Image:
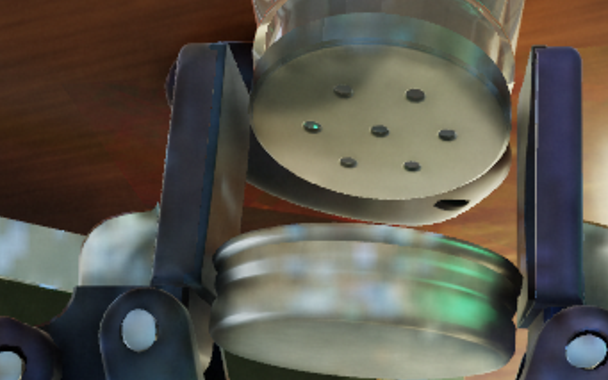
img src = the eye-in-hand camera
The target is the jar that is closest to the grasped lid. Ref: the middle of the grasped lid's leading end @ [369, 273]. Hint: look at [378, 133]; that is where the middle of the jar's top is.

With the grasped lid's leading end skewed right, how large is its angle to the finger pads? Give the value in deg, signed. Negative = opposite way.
0
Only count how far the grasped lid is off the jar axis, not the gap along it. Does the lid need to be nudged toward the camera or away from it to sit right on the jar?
Toward it
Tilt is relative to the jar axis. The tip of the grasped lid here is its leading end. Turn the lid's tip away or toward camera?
away
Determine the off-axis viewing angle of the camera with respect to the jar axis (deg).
55
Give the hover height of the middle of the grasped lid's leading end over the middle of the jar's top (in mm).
23.7
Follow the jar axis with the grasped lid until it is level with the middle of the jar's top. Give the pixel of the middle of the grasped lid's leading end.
[375, 141]
